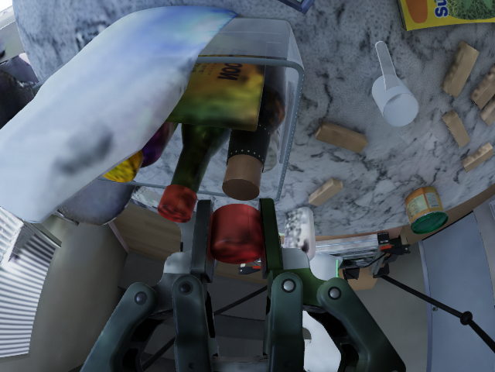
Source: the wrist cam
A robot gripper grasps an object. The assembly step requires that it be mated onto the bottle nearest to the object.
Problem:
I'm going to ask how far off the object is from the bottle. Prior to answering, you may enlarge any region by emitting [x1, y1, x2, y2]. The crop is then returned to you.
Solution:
[180, 150, 320, 290]
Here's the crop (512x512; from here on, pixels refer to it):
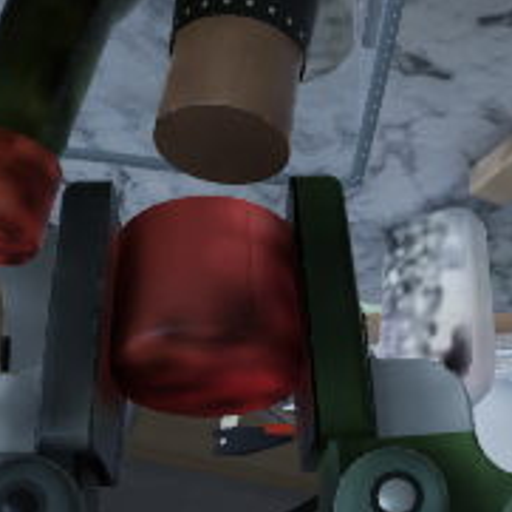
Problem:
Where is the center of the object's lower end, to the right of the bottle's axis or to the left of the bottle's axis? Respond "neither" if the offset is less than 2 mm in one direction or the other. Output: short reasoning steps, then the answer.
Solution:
Leading end at (206, 251), bottle at (220, 147)
Gap along the axis ≈ 17.6 mm
Pushed straight on, it lands at (224, 148)
Its miss has a component of 4.0 px to the right
Scale that way ≈ 6.58 px/mm
Offset = 4.0 / 6.58 = 0.6 mm
=> neither
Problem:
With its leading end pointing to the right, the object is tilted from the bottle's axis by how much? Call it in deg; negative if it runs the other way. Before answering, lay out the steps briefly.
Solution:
Leading end at (206, 251)
20 mm back along its center line: (208, 380)
If it were straight, that would be at (183, 386)
The difference has a component of 23.0 px to the right
At about 7.83 px/mm, that's 23.0 / 7.83 = 2.9 mm
Its tail end leans asin(2.9 / 20) = 8° that way, so its leading end points to the left
=> -8
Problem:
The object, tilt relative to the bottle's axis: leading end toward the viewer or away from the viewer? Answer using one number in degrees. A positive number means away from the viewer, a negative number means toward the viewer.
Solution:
+9
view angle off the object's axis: 55°
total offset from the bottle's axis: 0.6 mm
